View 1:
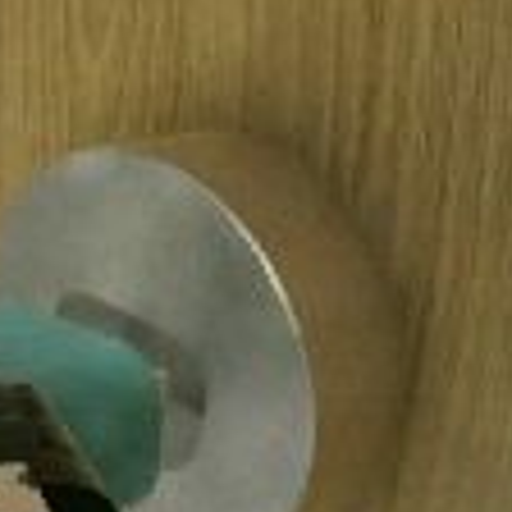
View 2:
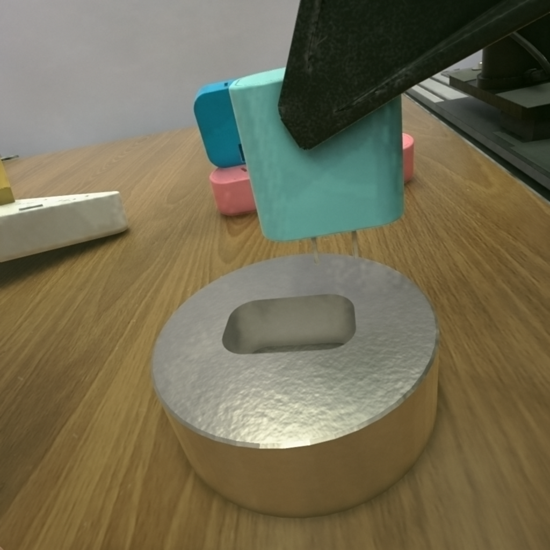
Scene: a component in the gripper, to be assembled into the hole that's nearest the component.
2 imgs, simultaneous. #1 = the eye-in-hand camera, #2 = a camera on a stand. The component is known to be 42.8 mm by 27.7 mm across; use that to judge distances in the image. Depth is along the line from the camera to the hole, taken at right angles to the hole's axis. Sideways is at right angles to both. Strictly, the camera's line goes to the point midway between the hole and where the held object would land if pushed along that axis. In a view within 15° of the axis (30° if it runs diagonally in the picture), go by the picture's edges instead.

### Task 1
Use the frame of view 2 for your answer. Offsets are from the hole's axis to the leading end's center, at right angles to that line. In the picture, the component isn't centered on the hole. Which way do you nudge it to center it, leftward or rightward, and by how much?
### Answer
Leftward, 18.9 mm

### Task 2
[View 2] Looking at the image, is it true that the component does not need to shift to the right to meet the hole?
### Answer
Yes

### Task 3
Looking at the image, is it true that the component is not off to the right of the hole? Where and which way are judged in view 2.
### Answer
No

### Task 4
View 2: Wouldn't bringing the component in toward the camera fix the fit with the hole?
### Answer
Yes

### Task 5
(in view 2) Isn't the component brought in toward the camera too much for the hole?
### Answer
No

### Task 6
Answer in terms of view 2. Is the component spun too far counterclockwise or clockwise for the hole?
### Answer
Counterclockwise
